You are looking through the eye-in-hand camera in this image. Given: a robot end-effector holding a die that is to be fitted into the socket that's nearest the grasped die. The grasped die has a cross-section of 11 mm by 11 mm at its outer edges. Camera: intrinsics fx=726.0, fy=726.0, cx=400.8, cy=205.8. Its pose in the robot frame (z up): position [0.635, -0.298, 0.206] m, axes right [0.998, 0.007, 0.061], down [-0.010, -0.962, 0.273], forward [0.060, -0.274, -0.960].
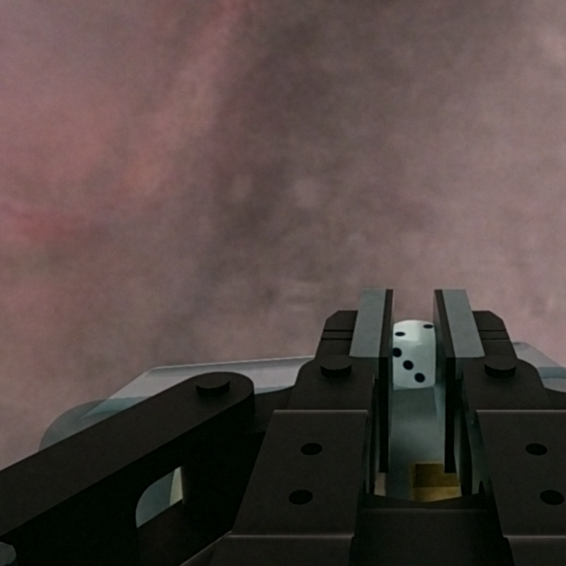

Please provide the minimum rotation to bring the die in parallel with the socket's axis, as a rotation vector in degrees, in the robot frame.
[0, 0, -1]

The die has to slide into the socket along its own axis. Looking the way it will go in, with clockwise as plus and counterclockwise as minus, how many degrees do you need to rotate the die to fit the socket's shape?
-16°

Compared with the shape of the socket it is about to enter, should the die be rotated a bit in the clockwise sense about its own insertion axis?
No

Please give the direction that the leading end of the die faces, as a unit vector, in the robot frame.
[0.01, -1.00, 0.01]

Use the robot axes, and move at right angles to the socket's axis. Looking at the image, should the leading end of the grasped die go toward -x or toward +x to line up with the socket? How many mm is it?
+x, 8 mm

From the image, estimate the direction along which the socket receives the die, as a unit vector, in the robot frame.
[0.00, -1.00, 0.00]

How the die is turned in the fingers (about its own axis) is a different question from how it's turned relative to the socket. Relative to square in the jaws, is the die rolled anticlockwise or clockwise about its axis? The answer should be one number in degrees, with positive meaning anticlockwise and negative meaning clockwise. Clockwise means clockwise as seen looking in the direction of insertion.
-14

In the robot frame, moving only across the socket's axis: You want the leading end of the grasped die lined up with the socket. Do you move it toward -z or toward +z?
+z

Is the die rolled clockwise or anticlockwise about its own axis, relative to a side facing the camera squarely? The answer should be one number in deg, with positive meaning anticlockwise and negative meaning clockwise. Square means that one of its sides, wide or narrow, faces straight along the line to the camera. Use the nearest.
-13
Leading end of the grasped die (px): (414,376)
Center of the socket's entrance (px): (449,485)
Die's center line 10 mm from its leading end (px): (414,334)
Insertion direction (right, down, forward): [-0.01, 0.96, 0.27]

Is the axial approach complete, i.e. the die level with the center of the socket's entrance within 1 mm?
No
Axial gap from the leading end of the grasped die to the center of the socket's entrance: 28 mm
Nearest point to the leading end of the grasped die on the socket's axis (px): (452,376)
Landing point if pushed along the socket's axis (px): (412,485)
